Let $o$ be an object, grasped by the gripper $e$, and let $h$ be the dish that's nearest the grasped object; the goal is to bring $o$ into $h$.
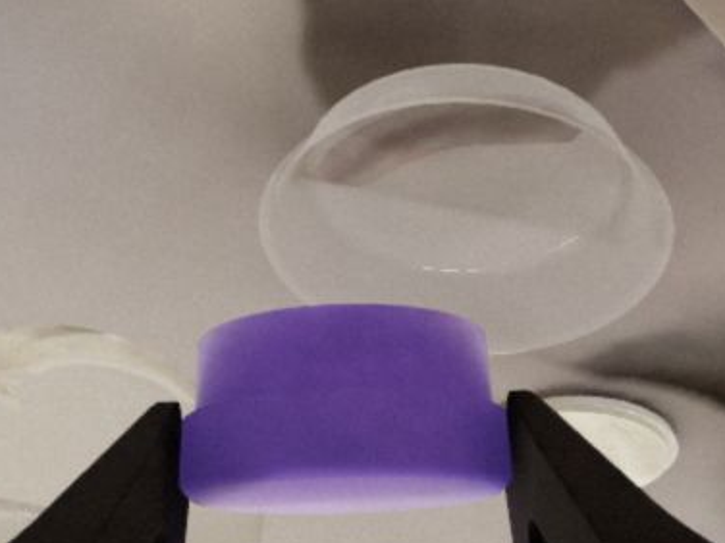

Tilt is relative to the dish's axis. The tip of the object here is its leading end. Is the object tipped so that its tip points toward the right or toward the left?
Its tip points toward the left.
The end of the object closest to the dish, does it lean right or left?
It leans left.
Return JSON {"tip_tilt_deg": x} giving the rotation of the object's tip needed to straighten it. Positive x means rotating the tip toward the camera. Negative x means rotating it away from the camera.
{"tip_tilt_deg": -17}
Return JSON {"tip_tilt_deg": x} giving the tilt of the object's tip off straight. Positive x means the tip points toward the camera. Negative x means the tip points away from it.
{"tip_tilt_deg": 17}
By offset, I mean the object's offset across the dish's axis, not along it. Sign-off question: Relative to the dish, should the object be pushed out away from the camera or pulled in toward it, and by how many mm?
Out away from the camera, 2.2 mm
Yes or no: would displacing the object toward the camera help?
No
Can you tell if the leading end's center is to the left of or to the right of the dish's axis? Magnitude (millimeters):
left, 15.1 mm
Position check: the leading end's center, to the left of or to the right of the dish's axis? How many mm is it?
left, 15.1 mm
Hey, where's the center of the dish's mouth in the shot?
x=459, y=244
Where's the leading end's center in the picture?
x=342, y=345
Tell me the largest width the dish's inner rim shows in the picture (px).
390 px
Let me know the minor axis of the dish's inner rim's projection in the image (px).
241 px
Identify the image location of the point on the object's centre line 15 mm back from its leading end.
x=345, y=465
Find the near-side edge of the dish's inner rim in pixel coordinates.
x=479, y=103
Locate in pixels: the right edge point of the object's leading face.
x=485, y=340
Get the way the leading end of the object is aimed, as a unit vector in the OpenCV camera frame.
[-0.03, -0.89, 0.46]
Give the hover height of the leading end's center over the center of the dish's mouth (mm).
20.3 mm
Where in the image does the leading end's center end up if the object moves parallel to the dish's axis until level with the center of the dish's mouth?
x=357, y=226
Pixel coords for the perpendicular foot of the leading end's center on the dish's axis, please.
x=456, y=365
